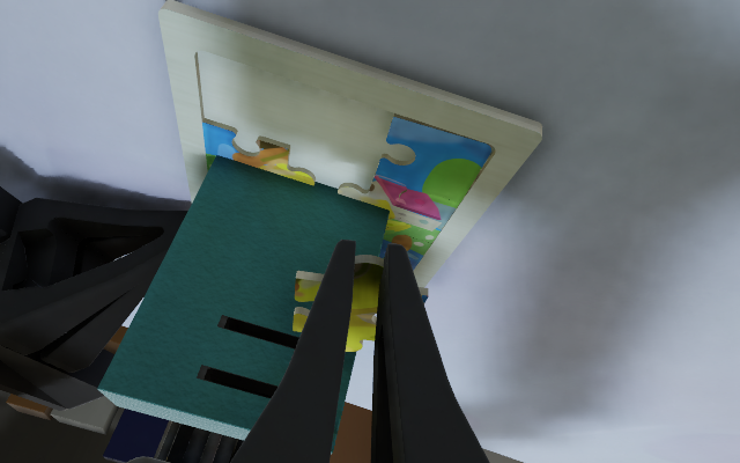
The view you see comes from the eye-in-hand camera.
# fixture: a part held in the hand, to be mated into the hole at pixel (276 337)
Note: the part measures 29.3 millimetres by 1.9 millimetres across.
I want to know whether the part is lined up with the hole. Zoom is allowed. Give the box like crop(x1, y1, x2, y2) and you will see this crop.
crop(130, 83, 510, 463)
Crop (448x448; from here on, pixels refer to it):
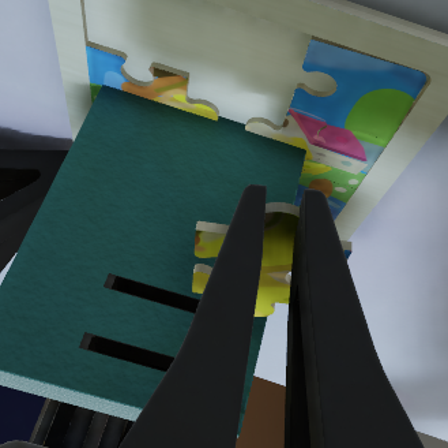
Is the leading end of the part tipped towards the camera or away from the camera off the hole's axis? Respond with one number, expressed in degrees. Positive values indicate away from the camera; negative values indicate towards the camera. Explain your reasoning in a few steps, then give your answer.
If it were straight, the part would be seen about 19° from end-on
It's seen about 21° from end-on
Its back end leans 21 - 19 = 2° away from the camera, so its leading end points towards the camera
Final answer: -2
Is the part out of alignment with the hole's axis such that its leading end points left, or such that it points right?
Right
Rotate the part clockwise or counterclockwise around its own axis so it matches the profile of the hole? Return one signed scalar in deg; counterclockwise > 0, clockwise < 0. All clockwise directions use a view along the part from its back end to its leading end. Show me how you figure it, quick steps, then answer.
Across its leading end, its midline runs from x=238, y=310 to x=266, y=314
Matched to the hole, that would run from x=238, y=309 to x=266, y=316
So it's rolled about 8° counterclockwise
Final answer: -8
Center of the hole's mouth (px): x=173, y=299
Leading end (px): x=252, y=312
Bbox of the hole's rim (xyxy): [111, 276, 233, 323]
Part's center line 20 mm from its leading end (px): x=262, y=279
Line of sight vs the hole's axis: 17 degrees
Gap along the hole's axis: 8.6 mm
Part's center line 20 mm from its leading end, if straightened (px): x=270, y=286
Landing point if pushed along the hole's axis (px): x=246, y=322
